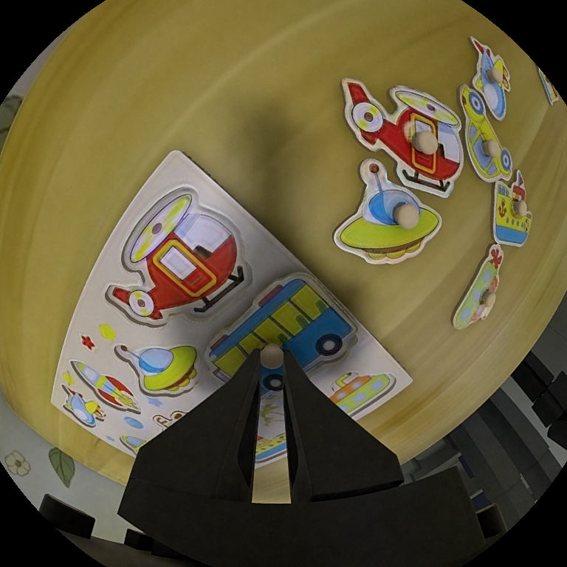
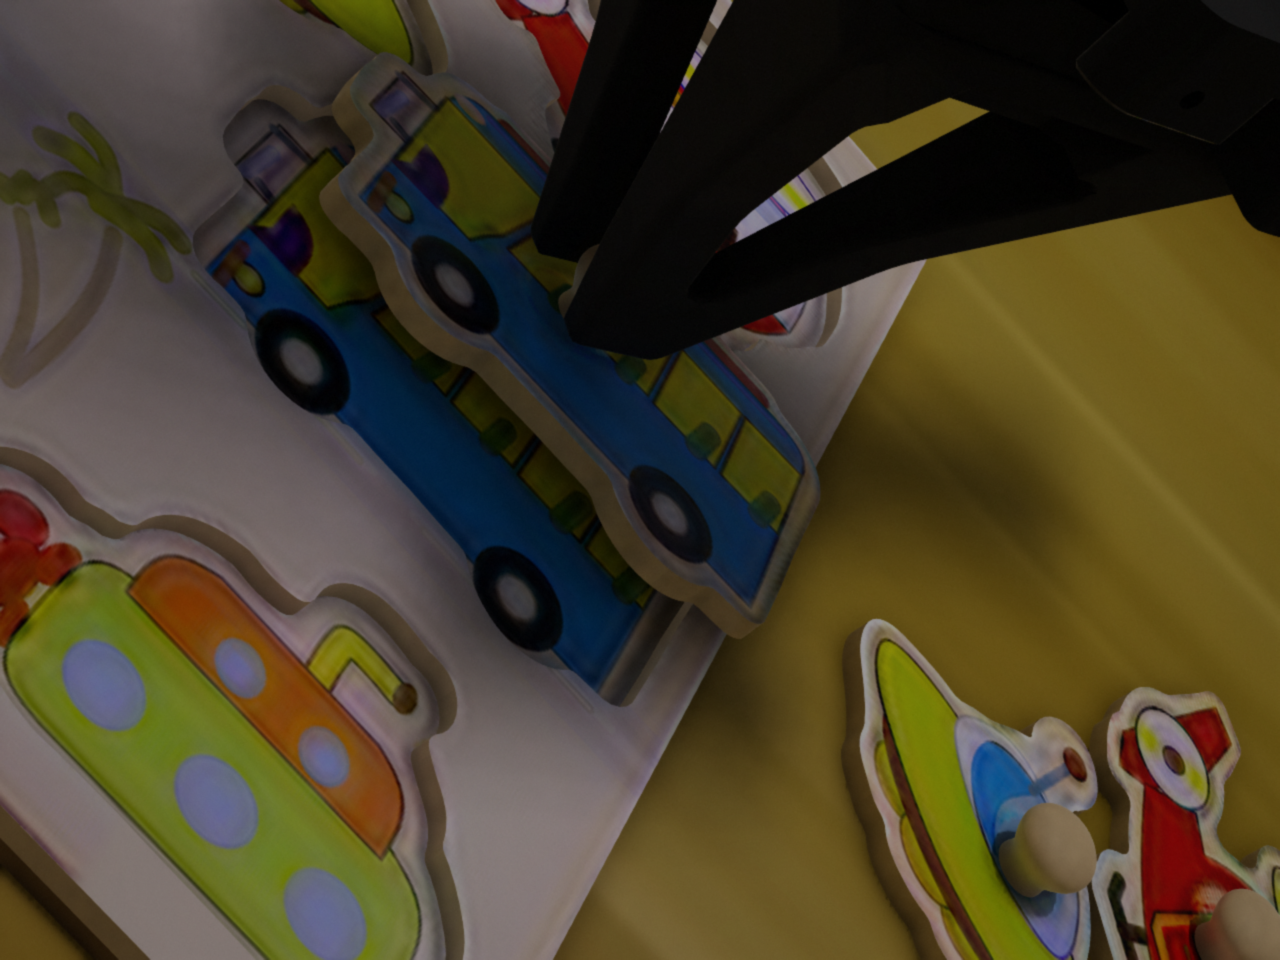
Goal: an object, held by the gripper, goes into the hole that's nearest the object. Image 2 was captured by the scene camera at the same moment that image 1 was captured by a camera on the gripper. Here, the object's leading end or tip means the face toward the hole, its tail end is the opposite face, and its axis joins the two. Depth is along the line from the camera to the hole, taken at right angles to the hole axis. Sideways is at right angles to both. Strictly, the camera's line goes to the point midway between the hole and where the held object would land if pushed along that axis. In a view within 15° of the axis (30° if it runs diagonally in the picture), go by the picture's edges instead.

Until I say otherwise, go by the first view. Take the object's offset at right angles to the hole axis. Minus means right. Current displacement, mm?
5 mm

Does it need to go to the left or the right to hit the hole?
right

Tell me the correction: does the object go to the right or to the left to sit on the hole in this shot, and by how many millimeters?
To the right, 5 millimeters

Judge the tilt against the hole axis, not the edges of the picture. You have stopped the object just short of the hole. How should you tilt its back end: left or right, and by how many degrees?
Right, 5°

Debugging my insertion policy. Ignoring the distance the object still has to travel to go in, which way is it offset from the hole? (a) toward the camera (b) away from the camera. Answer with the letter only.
a

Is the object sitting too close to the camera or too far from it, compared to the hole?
Too close

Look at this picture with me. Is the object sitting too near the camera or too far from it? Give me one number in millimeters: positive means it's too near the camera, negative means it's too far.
+15 mm

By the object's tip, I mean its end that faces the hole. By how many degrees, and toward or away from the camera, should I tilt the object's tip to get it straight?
5 degrees, toward the camera.

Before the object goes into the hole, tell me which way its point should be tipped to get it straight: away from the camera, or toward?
Toward

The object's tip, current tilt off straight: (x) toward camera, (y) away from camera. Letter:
y
